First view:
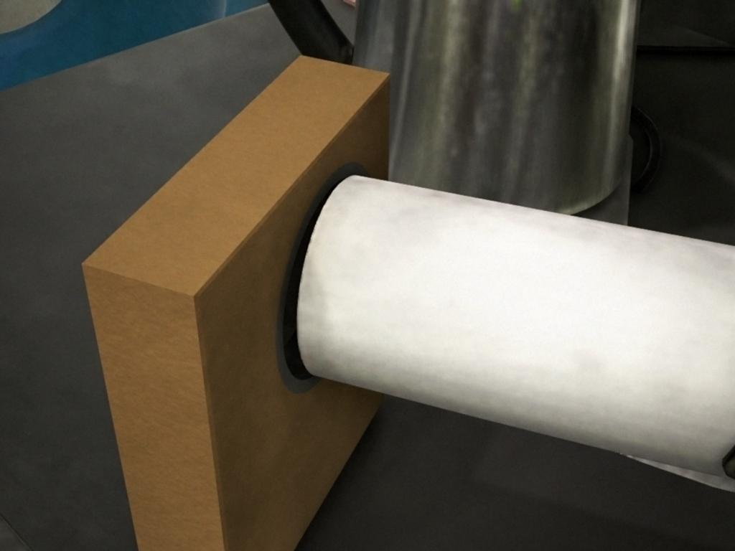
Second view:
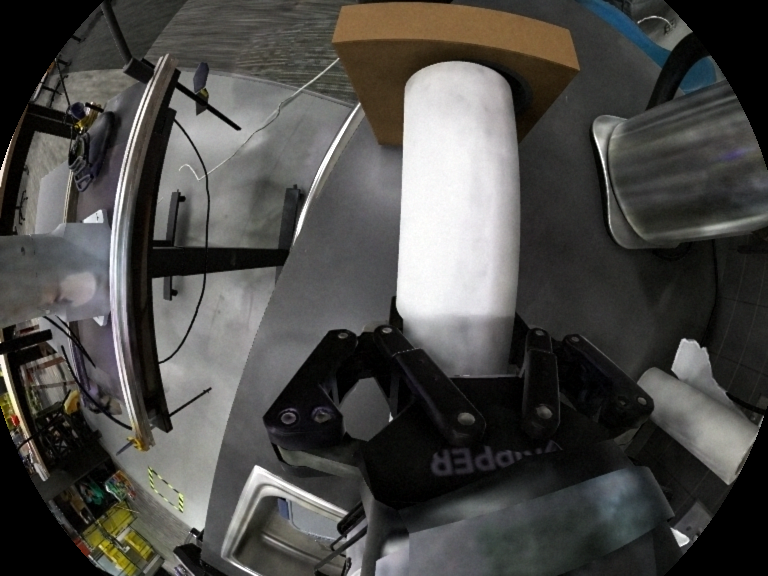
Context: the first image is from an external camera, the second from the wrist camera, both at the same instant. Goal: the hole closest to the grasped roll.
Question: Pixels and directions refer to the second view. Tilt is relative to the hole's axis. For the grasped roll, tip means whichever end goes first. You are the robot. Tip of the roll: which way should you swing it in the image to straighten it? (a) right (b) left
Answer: a
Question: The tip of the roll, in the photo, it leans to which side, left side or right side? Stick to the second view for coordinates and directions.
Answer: left
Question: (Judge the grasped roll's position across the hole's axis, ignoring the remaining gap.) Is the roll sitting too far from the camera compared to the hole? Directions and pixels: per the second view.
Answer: No
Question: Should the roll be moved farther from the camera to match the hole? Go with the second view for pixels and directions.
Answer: Yes
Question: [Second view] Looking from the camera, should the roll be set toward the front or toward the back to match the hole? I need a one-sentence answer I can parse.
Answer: It should be set toward the back.
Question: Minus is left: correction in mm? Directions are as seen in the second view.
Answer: 9.4 mm
